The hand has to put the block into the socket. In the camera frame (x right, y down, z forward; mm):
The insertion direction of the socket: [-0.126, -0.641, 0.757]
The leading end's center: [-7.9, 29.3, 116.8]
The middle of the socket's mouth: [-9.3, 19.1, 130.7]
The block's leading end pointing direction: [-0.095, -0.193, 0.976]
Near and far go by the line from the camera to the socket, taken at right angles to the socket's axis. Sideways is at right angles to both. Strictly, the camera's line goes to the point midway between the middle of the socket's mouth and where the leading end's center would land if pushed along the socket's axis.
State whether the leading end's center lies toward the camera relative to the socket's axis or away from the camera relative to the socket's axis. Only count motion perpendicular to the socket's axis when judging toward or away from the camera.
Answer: toward

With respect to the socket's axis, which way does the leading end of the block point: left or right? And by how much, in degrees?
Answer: 0°

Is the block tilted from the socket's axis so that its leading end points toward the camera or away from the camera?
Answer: away

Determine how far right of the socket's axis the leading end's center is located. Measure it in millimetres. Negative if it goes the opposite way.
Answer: -0.8
